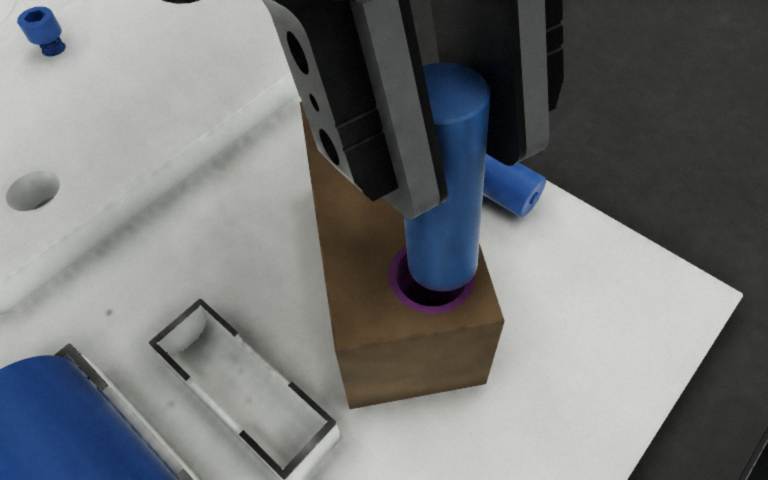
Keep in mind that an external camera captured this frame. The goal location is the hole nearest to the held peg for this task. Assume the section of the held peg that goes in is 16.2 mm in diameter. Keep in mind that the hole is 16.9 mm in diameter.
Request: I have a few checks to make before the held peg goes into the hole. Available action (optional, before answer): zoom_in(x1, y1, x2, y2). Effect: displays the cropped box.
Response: zoom_in(320, 30, 650, 360)
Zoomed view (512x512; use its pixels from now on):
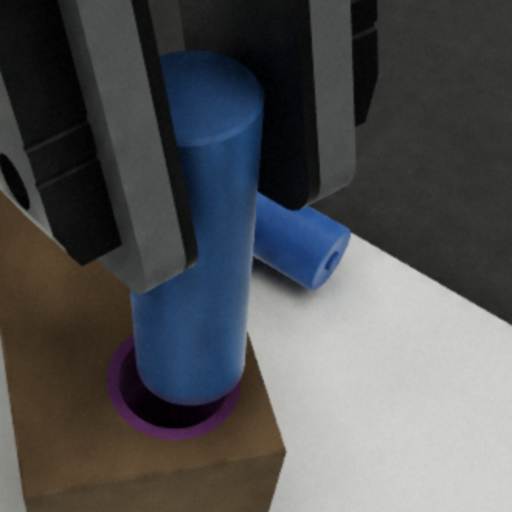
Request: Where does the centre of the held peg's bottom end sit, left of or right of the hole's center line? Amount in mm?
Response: right, 2.3 mm
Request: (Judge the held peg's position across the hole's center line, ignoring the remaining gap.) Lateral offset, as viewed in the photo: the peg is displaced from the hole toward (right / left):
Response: Right
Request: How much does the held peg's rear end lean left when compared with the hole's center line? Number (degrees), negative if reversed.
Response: 3
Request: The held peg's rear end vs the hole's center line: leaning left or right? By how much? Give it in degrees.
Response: left, 3°
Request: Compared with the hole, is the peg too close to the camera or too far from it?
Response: Too far
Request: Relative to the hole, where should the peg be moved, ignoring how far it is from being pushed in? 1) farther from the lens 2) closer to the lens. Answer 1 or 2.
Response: 2
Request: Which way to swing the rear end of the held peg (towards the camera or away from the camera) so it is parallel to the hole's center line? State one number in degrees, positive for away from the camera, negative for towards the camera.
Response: -4
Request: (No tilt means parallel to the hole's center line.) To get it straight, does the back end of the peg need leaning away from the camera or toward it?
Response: Toward the camera
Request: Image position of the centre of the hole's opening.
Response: (173,379)
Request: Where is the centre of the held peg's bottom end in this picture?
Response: (190,362)
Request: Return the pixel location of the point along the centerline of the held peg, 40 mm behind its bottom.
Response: (188,160)
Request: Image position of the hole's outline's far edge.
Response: (176,333)
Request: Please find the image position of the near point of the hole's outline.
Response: (169,428)
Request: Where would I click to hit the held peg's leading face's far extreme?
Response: (193,320)
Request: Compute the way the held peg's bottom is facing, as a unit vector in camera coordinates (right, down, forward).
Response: [0.08, 0.61, 0.78]
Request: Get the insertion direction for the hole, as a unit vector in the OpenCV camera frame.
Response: [0.03, 0.56, 0.83]
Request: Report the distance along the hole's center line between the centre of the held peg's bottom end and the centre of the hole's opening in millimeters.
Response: 4.2 mm
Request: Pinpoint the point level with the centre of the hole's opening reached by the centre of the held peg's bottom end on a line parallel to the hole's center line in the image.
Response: (188,377)
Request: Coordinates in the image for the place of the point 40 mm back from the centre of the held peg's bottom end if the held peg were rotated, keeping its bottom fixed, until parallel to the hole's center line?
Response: (206,176)
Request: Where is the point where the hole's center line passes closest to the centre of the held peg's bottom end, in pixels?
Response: (174,364)
